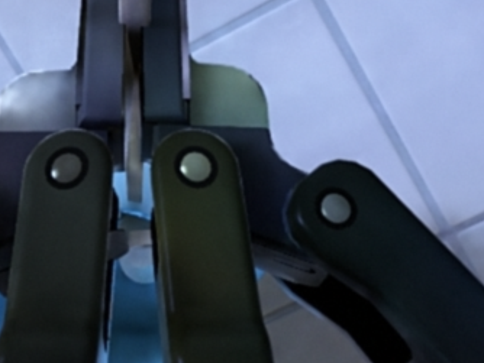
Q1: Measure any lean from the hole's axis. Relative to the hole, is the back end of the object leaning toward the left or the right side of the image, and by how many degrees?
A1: Toward the right side, 4 degrees
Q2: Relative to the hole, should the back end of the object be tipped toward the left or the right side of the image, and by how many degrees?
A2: Toward the left side, 4 degrees
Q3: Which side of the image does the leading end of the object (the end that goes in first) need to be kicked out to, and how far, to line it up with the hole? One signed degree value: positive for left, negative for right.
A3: -4°
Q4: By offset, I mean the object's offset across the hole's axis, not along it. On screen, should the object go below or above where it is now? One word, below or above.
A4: below
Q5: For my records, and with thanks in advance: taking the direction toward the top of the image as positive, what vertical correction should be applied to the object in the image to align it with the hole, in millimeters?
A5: -6.2 mm
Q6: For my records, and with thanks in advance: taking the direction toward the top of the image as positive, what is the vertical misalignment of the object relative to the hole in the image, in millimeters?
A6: +6.2 mm
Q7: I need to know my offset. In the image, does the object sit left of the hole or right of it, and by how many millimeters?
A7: Left of it, 0.9 mm
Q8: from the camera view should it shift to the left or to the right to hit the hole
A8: to the right
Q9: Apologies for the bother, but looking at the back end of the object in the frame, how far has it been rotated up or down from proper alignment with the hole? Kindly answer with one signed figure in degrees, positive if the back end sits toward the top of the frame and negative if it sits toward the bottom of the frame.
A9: -5°
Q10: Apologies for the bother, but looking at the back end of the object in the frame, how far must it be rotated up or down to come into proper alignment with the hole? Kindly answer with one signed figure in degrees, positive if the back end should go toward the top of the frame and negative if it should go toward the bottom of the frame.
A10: +5°
